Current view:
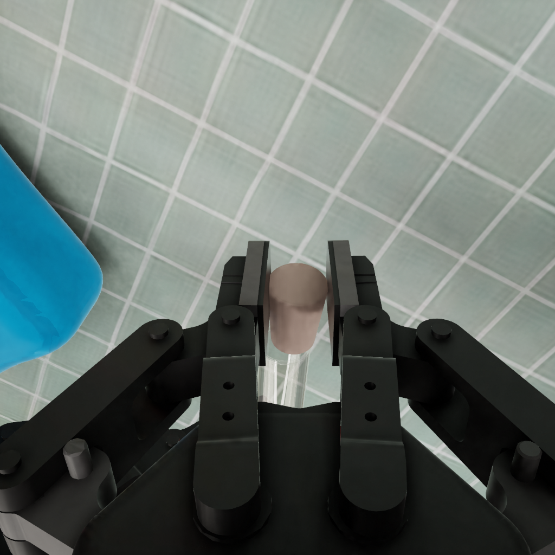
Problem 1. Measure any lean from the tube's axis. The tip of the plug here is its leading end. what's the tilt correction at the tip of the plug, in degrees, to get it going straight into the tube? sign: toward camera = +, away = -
+6.6°
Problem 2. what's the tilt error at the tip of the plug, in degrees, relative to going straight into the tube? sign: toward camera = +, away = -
-6.6°
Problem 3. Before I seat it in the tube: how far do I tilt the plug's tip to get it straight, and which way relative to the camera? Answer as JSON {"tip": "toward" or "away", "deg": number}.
{"tip": "toward", "deg": 6.6}
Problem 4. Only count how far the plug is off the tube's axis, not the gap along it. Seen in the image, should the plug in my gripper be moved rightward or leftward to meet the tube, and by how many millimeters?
Leftward, 2.9 mm
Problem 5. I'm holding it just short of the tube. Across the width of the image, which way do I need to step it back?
To the left.
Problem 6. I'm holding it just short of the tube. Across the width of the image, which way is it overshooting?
To the right.
